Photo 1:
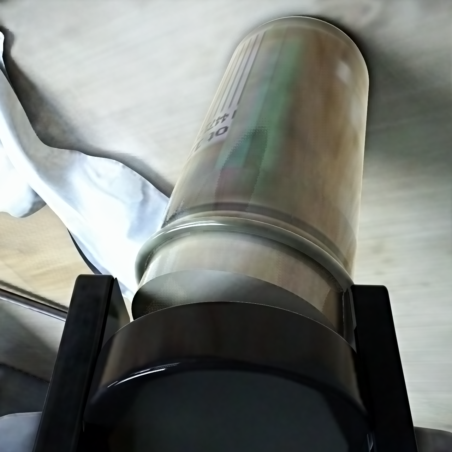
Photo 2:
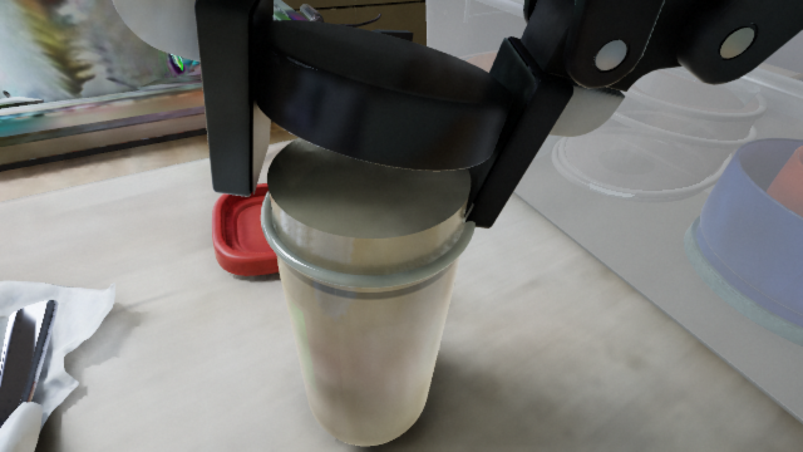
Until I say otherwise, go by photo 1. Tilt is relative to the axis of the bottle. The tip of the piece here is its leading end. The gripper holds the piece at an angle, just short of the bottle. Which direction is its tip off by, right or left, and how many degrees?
Left, 10.0 degrees
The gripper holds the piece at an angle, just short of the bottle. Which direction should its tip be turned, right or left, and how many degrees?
Right, 10.0 degrees
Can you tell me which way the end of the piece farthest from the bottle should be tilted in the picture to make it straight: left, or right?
Left
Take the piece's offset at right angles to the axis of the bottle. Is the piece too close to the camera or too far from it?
Too close
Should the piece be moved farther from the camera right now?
Yes
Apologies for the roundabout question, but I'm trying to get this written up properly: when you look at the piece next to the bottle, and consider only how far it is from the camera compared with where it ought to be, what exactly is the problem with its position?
It's too close to the camera
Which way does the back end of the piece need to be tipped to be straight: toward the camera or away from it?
The back end needs to be tipped away from the camera.
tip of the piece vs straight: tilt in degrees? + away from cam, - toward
+7.1°
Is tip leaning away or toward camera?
away
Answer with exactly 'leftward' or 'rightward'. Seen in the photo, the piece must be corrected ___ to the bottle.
leftward
